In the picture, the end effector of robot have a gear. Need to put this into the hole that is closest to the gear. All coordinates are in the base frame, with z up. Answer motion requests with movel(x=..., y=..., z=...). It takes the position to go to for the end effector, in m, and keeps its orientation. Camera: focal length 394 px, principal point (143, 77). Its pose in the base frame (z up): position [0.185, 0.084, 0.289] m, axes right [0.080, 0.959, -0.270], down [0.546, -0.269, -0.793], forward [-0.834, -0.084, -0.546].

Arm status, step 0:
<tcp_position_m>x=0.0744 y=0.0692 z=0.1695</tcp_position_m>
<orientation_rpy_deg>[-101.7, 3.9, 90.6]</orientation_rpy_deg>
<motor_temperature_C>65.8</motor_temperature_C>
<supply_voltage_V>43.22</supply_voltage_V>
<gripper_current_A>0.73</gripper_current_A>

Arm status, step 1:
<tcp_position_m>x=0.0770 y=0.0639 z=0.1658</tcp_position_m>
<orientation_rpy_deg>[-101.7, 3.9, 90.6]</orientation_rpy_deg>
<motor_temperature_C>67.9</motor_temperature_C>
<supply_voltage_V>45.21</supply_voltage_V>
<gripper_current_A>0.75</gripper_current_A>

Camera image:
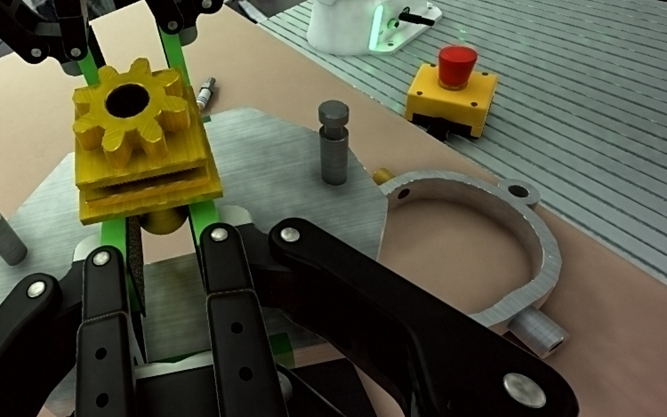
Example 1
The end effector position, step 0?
x=0.0744 y=0.0692 z=0.1695

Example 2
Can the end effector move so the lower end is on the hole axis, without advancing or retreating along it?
movel(x=0.0740, y=0.0651, z=0.1658)

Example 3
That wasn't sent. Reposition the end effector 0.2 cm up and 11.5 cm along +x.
movel(x=0.1920, y=0.0639, z=0.1678)
